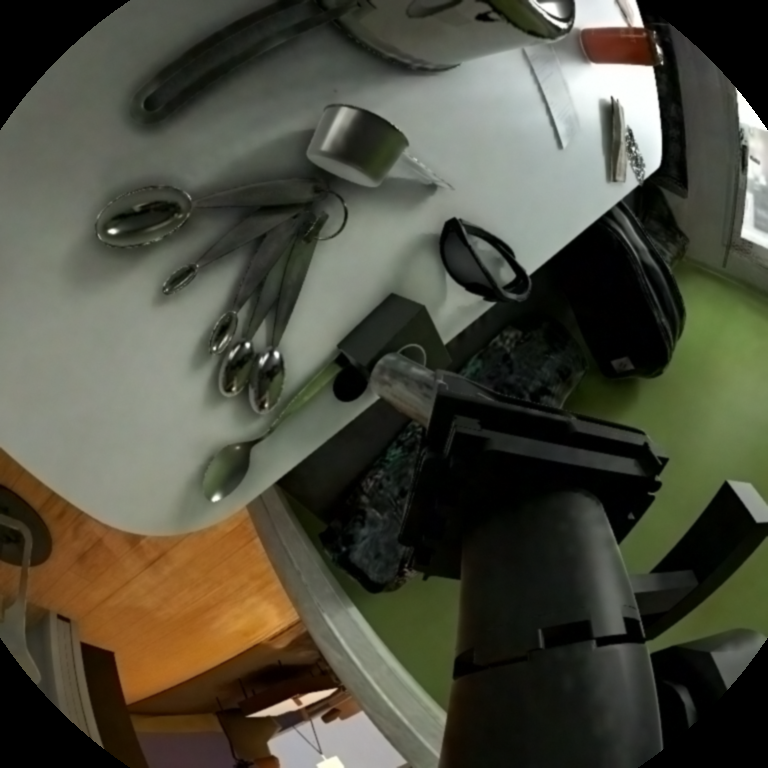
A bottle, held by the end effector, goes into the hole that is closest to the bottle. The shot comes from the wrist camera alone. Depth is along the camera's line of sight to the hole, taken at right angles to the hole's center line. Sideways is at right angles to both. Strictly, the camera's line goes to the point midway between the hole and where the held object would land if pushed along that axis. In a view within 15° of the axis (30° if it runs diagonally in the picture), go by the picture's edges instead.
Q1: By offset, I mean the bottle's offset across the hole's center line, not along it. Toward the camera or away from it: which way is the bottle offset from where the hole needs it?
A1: Toward
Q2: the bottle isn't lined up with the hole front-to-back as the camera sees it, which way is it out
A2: forward, toward the camera
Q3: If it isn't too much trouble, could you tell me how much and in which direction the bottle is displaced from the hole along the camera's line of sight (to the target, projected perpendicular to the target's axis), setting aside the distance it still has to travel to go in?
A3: 15.2 mm toward the camera
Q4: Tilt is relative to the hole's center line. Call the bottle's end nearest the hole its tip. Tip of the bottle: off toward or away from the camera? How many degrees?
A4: Toward, 5.4°
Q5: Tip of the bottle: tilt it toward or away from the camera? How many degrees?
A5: Away, 5.4°
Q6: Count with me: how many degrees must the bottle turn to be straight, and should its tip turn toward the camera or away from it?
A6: 5.4 degrees, away from the camera.
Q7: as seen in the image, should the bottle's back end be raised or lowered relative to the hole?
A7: it should be lowered.
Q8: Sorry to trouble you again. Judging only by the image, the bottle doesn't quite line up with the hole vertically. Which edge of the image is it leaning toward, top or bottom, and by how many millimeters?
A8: Bottom, 11.9 mm
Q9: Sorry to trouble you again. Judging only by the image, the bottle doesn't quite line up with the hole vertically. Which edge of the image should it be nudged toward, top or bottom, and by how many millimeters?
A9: Top, 11.9 mm
